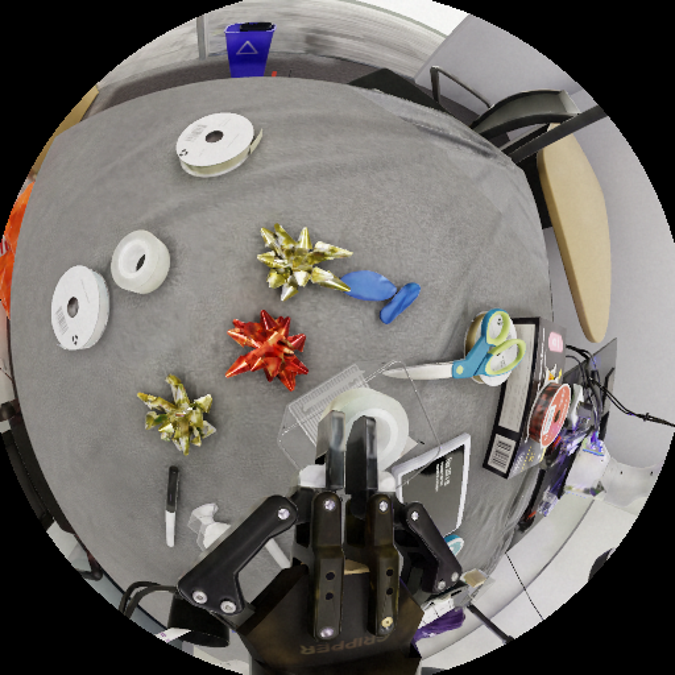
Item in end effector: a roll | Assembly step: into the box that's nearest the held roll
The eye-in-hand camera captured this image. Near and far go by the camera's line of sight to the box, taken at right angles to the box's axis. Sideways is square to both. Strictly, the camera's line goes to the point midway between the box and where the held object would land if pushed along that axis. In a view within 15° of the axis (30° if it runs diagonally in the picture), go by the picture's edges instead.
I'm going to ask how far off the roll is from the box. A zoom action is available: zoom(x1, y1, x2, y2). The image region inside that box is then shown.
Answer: zoom(160, 260, 550, 650)
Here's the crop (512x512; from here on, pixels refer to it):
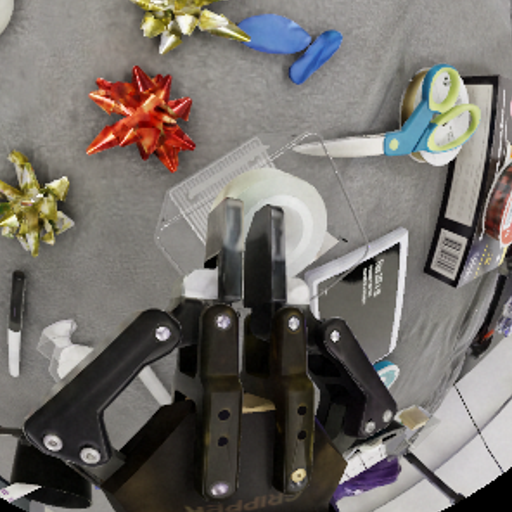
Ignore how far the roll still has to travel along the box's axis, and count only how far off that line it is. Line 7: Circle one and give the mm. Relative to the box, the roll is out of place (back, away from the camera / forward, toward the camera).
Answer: Forward, toward the camera, 25.2 mm
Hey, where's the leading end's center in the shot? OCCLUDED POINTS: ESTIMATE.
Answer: (260, 219)
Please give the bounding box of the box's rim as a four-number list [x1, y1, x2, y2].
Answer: [153, 129, 370, 342]
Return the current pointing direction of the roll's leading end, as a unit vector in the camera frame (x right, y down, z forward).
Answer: [-0.29, 0.02, 0.96]
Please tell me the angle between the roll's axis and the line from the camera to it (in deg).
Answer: 30
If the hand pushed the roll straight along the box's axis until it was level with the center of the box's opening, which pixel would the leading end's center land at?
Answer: (258, 218)
